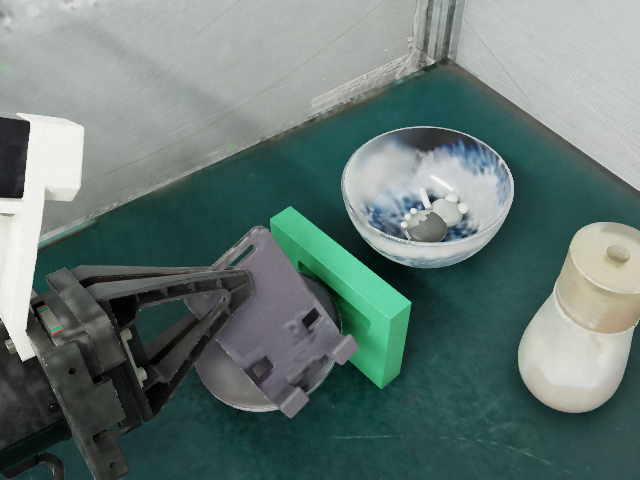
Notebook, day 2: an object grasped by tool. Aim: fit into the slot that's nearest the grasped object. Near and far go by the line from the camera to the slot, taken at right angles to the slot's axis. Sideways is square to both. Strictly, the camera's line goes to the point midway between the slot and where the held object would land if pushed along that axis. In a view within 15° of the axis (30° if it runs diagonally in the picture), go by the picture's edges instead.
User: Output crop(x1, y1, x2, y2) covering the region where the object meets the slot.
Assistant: crop(170, 180, 420, 430)
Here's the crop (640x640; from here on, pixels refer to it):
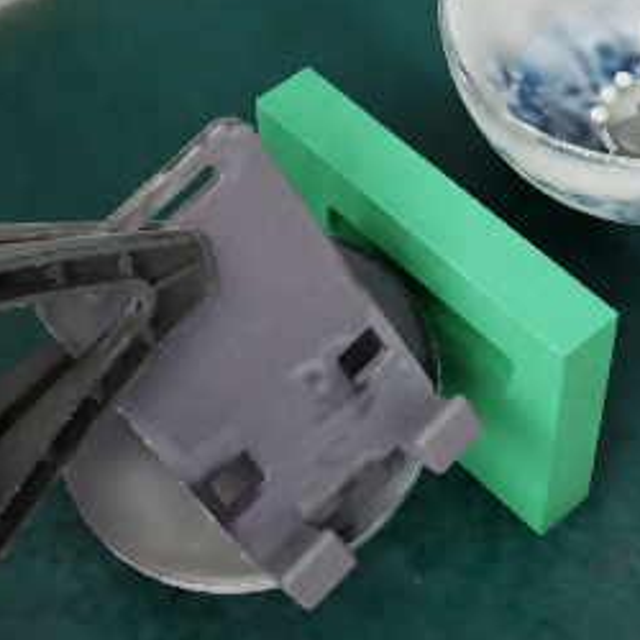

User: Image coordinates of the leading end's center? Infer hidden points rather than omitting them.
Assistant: [385, 268]

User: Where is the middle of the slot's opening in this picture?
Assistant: [417, 292]

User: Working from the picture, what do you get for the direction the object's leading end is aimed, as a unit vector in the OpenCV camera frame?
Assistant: [0.69, -0.67, 0.27]

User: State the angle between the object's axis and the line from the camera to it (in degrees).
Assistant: 77 deg

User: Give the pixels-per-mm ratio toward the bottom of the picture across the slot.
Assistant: 4.3

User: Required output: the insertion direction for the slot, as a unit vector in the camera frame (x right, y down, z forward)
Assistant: [0.73, -0.50, 0.45]

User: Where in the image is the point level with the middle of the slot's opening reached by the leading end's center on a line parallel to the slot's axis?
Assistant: [395, 260]

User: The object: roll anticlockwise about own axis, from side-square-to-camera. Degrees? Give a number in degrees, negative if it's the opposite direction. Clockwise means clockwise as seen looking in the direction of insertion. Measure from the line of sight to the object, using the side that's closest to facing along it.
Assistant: 26

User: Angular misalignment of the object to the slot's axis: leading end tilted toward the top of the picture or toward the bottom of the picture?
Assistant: up

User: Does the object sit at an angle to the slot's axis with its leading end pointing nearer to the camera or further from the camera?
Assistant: nearer

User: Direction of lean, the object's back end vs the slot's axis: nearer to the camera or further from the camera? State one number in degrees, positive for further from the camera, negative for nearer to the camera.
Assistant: 12

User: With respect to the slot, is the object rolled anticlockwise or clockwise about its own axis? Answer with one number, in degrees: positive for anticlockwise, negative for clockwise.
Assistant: -1

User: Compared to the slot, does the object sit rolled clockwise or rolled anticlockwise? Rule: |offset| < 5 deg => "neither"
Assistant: neither
